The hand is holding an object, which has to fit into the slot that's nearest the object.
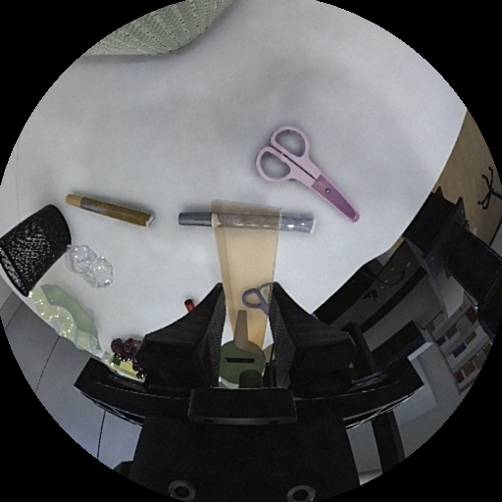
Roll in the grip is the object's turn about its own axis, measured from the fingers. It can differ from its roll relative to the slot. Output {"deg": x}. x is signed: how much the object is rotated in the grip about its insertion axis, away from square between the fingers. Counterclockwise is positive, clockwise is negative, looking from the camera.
{"deg": -19}
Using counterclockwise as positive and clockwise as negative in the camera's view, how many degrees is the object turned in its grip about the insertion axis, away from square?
-19°
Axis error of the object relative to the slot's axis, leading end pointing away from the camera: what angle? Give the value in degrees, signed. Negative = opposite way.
7
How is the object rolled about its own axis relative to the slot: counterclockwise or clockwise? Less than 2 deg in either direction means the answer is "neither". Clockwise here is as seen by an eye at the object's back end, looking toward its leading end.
clockwise
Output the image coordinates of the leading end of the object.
(248, 350)
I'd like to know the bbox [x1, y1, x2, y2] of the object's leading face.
[235, 345, 261, 354]
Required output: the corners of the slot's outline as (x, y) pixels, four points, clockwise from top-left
(225, 357), (254, 358), (254, 362), (225, 361)
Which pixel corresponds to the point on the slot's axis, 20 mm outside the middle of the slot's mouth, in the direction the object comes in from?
(238, 353)
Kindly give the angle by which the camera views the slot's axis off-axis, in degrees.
22 deg
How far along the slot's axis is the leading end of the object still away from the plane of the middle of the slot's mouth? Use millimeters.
Unclear from this far: about 16 to 39 mm. A closer look would settle it.
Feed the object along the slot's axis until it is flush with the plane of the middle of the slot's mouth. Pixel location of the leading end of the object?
(248, 357)
